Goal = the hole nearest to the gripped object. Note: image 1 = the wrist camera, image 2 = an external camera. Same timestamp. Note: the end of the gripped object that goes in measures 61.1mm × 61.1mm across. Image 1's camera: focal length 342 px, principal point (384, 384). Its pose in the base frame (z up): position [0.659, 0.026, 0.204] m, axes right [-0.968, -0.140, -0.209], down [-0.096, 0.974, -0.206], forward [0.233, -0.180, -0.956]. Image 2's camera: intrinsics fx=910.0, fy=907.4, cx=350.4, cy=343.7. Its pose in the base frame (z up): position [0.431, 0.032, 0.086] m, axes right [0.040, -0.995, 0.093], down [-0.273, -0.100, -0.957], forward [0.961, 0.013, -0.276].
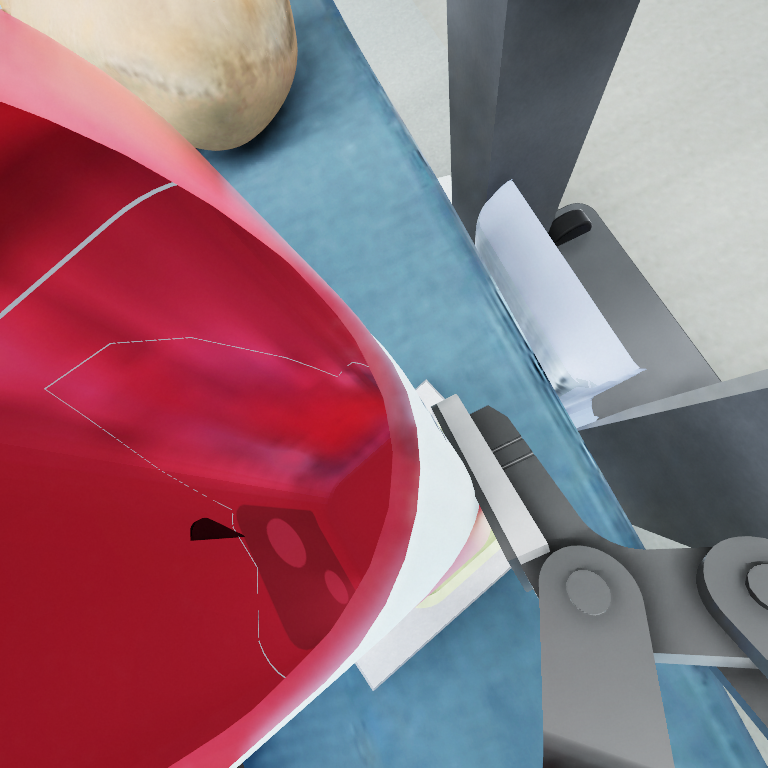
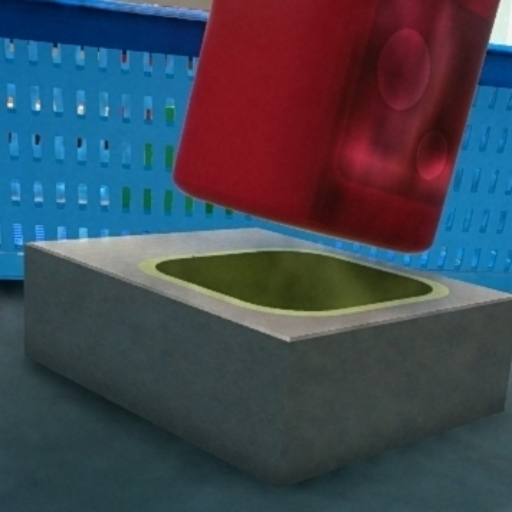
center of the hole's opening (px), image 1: (419, 508)
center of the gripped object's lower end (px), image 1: (404, 510)
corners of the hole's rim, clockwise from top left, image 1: (330, 498), (423, 414), (519, 519), (414, 613)
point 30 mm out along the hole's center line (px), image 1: (410, 519)
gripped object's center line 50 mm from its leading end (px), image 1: (362, 503)
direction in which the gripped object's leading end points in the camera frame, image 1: [0.31, 0.37, 0.88]
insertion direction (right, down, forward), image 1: [0.21, 0.21, 0.96]
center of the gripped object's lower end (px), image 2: (300, 225)
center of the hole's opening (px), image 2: (295, 276)
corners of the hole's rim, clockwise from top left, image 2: (131, 262), (299, 247), (456, 290), (290, 317)
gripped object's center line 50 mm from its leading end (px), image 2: (346, 43)
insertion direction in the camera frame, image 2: [-0.09, 0.96, 0.28]
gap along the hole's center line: 13 mm
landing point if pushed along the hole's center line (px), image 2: (296, 272)
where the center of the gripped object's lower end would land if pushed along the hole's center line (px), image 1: (408, 506)
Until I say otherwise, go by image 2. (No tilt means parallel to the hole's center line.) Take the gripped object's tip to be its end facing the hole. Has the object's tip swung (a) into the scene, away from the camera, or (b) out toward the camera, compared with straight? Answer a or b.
b
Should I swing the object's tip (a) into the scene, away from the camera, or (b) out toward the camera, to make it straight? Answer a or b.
a
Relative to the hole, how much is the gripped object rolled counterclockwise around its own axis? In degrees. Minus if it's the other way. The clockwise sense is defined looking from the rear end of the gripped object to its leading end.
0
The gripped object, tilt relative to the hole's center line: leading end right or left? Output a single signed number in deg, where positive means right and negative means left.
-10
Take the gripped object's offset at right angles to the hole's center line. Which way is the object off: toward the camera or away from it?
Away from the camera, 5 mm.
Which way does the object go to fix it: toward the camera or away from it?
Toward the camera, 5 mm.
